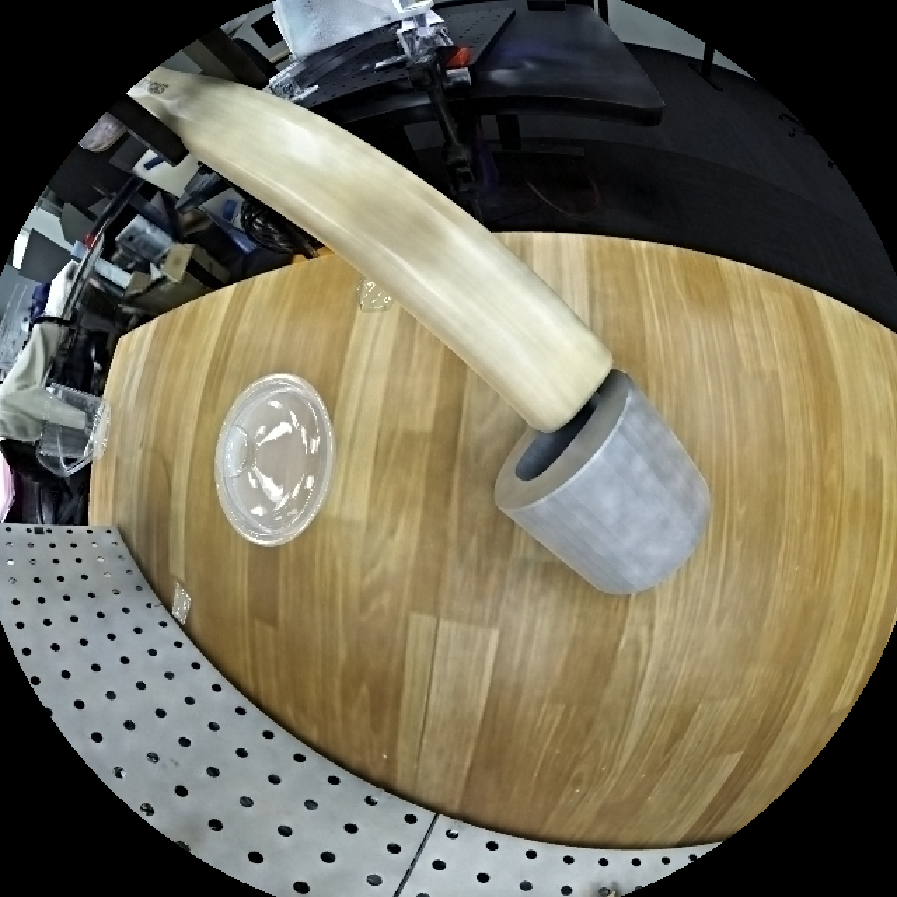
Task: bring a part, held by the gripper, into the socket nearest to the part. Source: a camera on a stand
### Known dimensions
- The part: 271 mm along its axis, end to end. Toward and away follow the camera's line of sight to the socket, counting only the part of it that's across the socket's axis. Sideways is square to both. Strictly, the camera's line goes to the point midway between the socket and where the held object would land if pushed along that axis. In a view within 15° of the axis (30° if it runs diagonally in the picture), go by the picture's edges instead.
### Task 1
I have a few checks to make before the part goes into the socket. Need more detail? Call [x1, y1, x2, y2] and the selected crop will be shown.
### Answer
[220, 50, 740, 570]
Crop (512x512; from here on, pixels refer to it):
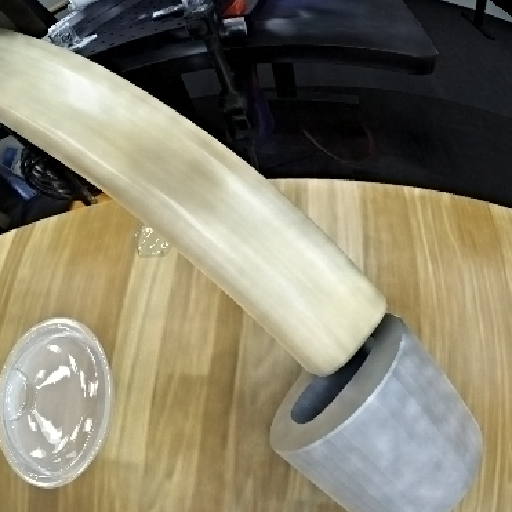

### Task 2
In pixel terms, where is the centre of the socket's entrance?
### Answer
[331, 377]

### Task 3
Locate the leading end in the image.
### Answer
[349, 338]

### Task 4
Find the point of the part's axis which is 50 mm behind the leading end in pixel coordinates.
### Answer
[201, 198]

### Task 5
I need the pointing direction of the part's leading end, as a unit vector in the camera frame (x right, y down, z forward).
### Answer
[0.74, 0.63, 0.23]

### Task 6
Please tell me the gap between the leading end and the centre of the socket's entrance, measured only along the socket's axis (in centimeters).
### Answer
0.2 cm

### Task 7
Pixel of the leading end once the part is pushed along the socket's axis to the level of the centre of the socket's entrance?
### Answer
[355, 344]

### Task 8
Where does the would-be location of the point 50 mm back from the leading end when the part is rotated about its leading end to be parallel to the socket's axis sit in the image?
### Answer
[200, 205]

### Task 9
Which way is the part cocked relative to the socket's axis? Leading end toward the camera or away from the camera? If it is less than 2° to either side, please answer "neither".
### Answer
Away
